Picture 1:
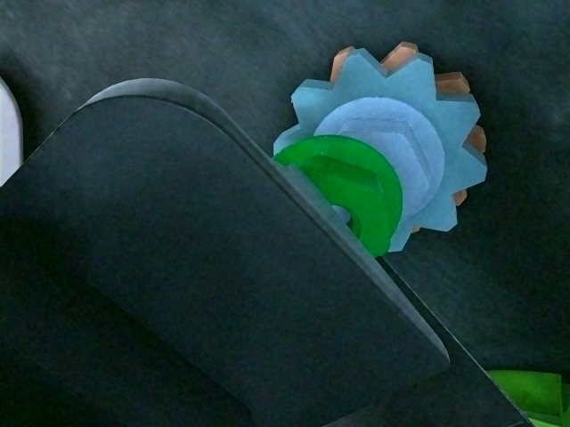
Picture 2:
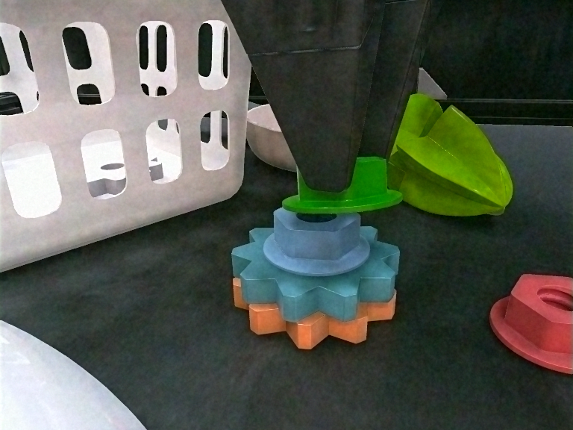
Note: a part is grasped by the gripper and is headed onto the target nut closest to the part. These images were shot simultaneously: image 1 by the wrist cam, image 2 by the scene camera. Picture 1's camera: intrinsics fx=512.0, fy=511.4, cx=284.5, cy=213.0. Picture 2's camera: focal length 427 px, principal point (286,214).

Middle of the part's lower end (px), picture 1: (326,204)

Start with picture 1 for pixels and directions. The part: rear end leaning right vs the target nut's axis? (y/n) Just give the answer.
Yes

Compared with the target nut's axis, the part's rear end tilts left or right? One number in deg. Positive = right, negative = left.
+14
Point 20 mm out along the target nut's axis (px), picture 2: (317,150)
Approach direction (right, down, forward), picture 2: [0.02, 0.91, 0.40]
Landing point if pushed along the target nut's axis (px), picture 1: (331,193)
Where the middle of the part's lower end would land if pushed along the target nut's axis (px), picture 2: (340,222)
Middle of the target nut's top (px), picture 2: (316,213)
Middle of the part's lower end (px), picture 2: (341,203)

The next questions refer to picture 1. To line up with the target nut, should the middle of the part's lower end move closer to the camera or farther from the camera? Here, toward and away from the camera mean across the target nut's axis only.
Closer
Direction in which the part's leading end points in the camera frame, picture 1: [0.01, -0.47, 0.88]
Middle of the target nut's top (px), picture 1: (368,182)

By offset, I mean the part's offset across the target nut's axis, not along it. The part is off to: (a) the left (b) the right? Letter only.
a

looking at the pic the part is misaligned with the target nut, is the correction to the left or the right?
to the right
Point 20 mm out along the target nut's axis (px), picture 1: (358,221)
